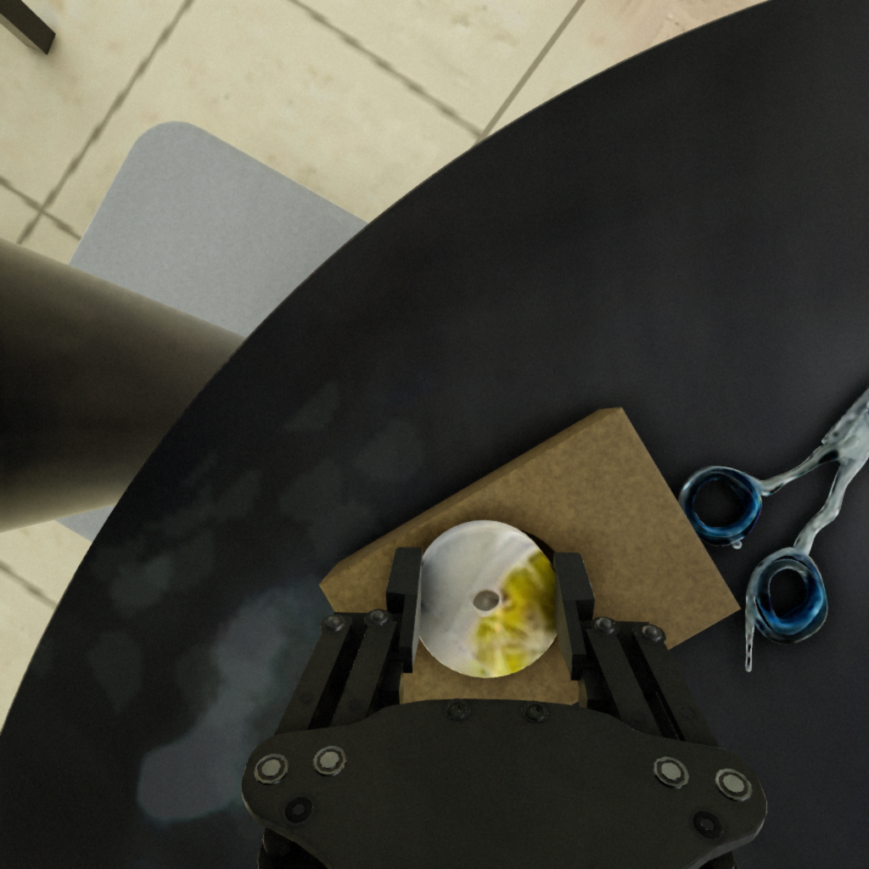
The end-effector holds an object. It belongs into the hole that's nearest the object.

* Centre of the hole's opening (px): (501, 597)
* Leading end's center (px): (483, 588)
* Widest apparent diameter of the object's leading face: 139 px
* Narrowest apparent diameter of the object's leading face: 136 px
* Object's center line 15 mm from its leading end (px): (486, 601)
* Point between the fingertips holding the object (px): (487, 577)
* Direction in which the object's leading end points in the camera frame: [0.03, 0.00, 1.00]
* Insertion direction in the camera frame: [0.03, -0.02, 1.00]
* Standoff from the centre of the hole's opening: 1.1 mm
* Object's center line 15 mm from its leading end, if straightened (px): (486, 602)
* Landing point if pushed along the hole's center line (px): (483, 587)

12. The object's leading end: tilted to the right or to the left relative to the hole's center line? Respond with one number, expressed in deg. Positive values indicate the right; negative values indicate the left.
0

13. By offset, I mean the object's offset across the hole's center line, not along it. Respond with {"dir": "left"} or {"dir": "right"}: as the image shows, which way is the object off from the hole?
{"dir": "left"}

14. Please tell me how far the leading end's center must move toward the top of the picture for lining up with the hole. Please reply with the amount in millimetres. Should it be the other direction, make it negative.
-2.7

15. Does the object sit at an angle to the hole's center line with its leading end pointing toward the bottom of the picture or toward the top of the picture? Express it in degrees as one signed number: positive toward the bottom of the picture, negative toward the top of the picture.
1

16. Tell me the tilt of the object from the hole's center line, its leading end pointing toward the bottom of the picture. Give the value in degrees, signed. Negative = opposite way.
1
